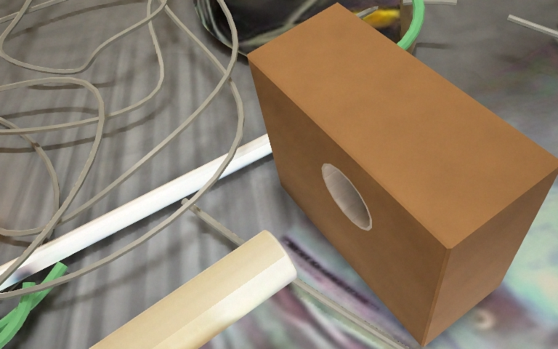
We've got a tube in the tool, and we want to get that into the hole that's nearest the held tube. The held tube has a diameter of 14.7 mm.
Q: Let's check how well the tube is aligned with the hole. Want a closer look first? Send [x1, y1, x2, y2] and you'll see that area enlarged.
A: [160, 9, 500, 349]
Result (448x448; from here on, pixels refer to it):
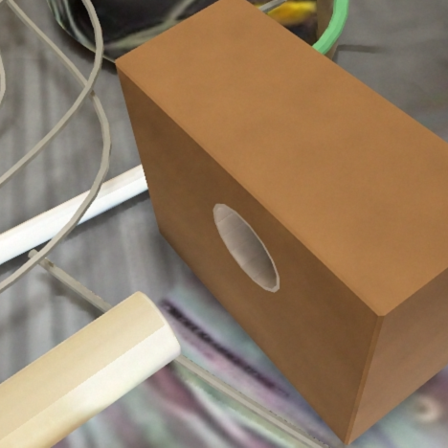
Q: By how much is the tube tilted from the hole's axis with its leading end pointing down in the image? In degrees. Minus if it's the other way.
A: 0
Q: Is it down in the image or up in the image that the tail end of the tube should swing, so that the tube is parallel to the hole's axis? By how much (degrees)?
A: 0°
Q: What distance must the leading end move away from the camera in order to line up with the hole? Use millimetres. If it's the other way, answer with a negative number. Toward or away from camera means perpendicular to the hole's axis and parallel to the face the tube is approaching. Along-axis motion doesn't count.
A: 6
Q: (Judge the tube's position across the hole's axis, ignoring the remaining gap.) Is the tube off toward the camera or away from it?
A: toward
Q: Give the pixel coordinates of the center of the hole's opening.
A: [245, 248]
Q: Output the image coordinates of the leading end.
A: [161, 321]
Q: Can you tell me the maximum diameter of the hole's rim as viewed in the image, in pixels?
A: 97 px
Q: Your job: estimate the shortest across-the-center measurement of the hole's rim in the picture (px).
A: 30 px
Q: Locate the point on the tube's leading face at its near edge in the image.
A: [166, 318]
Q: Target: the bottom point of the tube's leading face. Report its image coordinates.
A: [182, 353]
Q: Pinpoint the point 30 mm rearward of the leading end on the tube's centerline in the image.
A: [29, 412]
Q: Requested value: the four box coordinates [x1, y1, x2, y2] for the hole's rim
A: [216, 207, 276, 288]
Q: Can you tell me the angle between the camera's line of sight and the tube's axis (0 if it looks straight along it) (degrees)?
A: 81°
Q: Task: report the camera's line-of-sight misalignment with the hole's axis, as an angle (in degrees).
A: 72°
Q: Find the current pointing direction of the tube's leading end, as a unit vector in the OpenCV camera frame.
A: [0.82, -0.53, 0.23]
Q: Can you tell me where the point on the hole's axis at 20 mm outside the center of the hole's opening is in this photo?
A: [169, 300]
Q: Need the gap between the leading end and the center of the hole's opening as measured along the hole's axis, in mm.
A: 25 mm
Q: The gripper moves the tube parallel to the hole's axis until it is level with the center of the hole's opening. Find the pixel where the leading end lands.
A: [259, 252]
